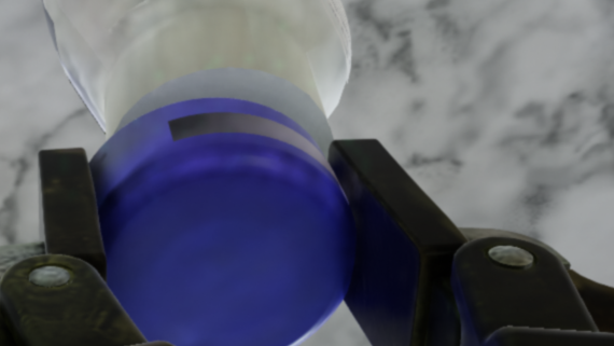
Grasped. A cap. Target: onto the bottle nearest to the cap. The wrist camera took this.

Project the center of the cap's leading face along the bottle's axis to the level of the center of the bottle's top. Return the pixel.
(195, 166)
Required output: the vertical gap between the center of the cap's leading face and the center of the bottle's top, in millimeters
10.3 mm
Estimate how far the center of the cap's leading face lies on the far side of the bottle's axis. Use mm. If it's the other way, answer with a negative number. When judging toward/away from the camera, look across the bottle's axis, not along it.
+0.4
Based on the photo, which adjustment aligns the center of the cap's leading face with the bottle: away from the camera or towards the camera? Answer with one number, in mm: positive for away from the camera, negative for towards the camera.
-0.4
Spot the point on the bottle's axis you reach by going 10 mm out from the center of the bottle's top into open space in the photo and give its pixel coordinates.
(227, 200)
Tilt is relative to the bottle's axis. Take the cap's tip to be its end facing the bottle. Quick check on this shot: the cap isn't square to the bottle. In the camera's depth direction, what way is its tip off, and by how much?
Away from the camera, 5°
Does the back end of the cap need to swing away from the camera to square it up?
Yes
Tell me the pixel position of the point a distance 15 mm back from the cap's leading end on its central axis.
(219, 264)
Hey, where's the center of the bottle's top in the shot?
(220, 161)
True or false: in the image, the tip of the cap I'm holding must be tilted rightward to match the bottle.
True
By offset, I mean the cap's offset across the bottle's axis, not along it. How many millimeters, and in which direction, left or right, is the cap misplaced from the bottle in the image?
4.0 mm, left
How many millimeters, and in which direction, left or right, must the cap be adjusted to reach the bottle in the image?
4.0 mm, right
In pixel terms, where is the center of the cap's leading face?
(201, 207)
